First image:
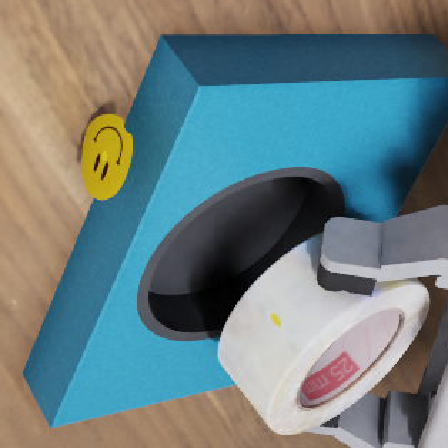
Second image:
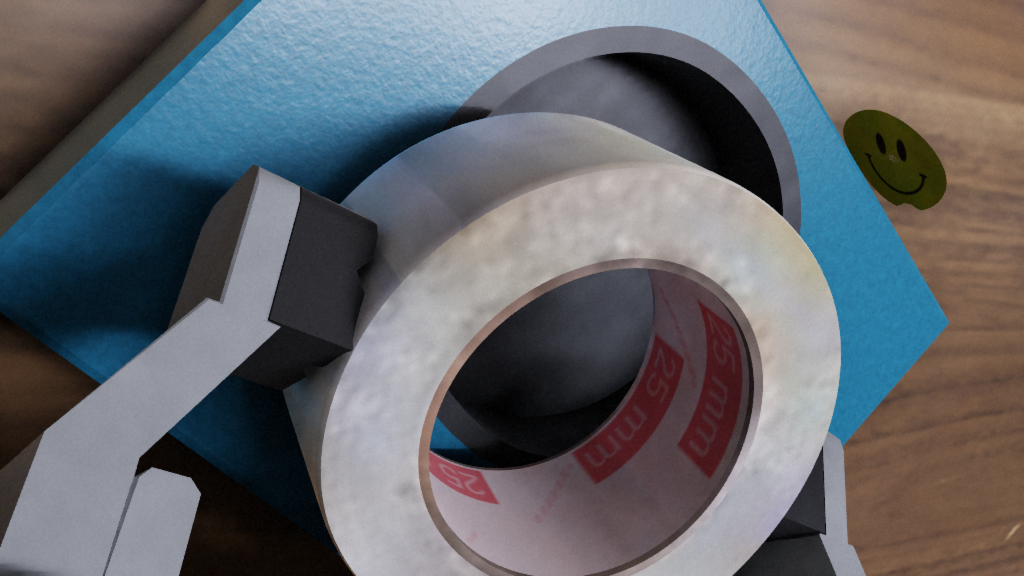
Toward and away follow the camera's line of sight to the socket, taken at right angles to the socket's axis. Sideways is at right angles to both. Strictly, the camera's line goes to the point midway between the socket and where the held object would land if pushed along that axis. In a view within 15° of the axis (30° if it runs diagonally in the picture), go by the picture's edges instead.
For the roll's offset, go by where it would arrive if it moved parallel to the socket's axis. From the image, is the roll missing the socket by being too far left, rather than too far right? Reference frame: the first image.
No

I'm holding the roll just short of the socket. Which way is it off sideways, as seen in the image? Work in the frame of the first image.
Right.

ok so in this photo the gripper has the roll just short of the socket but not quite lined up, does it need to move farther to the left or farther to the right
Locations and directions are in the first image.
farther to the left

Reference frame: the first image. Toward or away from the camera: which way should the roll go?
Toward the camera

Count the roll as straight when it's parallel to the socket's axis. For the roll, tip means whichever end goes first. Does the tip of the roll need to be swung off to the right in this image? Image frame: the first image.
Yes.

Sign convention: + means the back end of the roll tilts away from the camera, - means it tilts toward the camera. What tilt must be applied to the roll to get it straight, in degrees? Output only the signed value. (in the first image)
-5
